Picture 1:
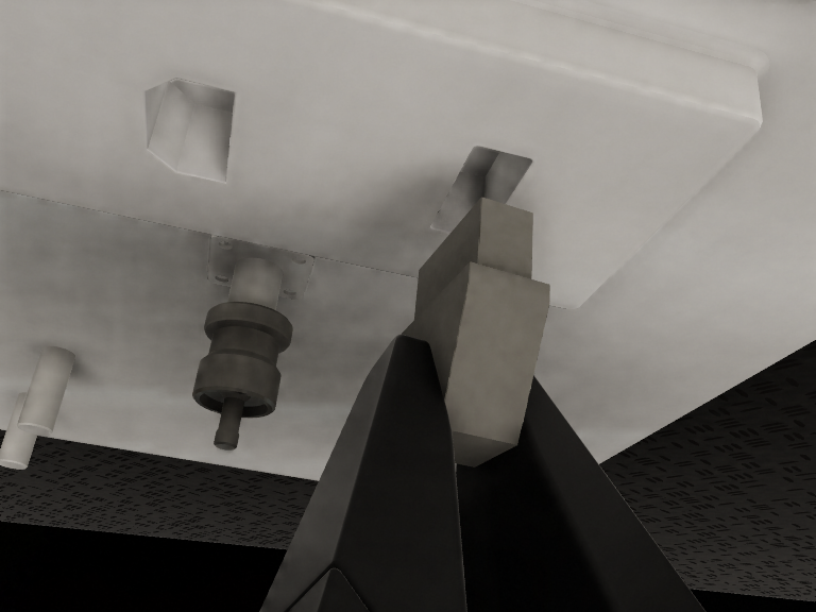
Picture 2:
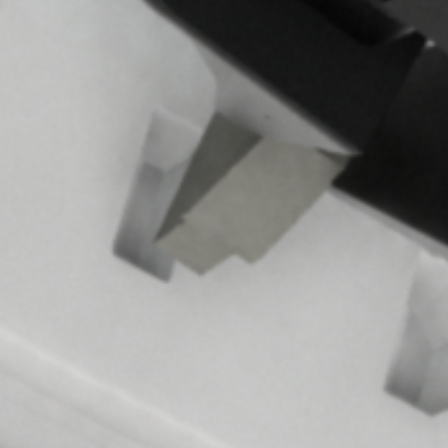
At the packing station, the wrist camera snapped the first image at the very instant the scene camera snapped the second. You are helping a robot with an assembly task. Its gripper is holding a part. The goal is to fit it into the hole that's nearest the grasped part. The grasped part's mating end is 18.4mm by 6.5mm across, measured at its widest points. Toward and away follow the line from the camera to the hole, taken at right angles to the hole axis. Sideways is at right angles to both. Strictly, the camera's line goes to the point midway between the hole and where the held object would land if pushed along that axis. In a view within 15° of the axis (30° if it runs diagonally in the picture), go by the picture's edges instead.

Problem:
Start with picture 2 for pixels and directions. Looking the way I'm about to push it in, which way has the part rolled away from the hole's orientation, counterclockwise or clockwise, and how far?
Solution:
Clockwise, 7°.
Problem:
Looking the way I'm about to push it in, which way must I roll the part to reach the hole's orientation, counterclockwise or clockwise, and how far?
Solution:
Counterclockwise, 7°.
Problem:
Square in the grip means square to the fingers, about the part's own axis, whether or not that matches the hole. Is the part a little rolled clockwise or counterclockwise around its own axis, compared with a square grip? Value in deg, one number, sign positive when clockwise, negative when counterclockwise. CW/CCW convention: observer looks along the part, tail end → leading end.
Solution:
-1
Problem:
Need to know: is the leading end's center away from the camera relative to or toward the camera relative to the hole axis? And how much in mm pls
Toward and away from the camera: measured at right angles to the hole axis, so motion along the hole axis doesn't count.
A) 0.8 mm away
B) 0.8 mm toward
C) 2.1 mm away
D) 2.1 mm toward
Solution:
D
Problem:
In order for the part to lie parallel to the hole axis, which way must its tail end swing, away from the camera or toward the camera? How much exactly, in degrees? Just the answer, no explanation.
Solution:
away, 1°
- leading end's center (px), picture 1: (472, 243)
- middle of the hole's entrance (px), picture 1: (478, 197)
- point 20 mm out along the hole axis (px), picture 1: (468, 336)
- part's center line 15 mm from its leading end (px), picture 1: (465, 356)
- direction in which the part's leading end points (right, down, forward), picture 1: [0.09, -0.88, 0.46]
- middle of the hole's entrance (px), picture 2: (162, 194)
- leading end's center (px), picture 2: (206, 194)
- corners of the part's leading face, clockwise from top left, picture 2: (212, 113), (260, 146), (200, 276), (152, 243)
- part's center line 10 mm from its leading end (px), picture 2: (252, 163)
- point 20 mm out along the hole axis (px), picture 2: (254, 129)
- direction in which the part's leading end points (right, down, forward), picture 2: [-0.51, 0.31, 0.81]
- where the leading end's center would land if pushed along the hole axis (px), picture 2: (165, 223)
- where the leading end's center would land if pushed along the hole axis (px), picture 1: (476, 181)
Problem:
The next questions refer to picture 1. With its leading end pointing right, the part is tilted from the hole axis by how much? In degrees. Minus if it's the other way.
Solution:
0
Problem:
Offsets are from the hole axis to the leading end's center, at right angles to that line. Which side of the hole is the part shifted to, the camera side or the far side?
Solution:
The camera side, 3.4 mm.
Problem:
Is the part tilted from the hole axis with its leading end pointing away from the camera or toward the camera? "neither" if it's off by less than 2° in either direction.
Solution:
neither
